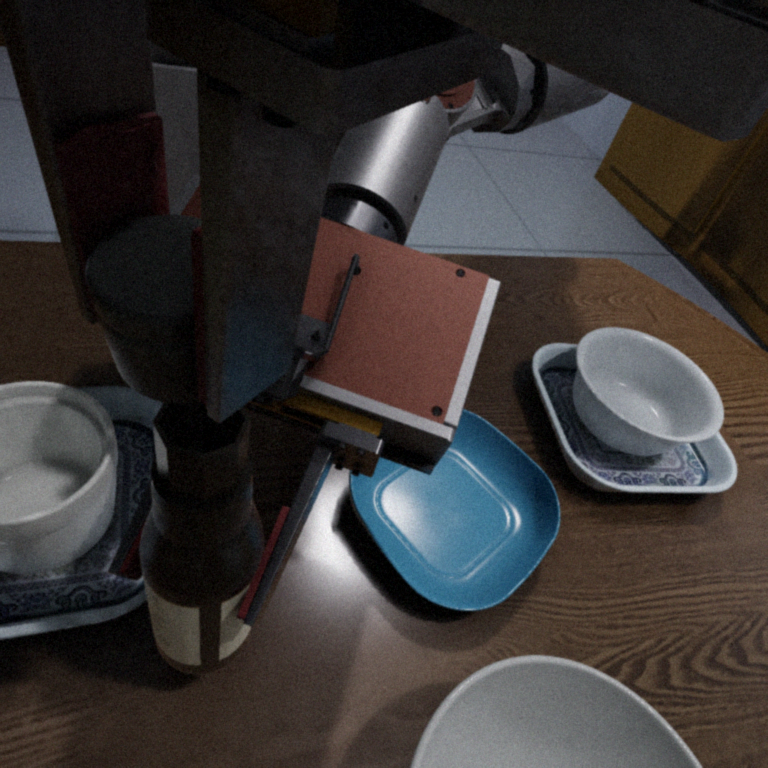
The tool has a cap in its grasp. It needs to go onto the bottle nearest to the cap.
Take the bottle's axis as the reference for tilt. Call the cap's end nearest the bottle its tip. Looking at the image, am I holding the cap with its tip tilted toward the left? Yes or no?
No

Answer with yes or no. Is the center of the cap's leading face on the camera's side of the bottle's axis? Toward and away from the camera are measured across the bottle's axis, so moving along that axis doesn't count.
yes

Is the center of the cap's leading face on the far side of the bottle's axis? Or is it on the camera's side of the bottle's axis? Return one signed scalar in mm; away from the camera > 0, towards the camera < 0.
-3.1

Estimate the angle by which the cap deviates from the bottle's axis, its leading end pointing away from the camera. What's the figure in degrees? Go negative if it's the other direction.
+5.8

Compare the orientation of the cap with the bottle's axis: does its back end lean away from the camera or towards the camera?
towards

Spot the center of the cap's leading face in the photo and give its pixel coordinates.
[187, 347]

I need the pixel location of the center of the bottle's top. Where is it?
[202, 420]

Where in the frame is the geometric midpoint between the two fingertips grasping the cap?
[187, 340]

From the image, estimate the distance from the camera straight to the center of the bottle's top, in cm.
16.5 cm

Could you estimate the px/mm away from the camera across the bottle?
2.8

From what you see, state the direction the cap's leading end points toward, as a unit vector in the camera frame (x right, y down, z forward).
[-0.13, 0.58, 0.80]

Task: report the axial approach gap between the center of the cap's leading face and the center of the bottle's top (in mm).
31.3

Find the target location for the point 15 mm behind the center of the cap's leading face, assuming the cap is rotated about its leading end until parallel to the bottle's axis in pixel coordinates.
[185, 297]

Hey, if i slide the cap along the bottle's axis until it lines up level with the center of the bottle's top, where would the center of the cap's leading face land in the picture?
[190, 429]
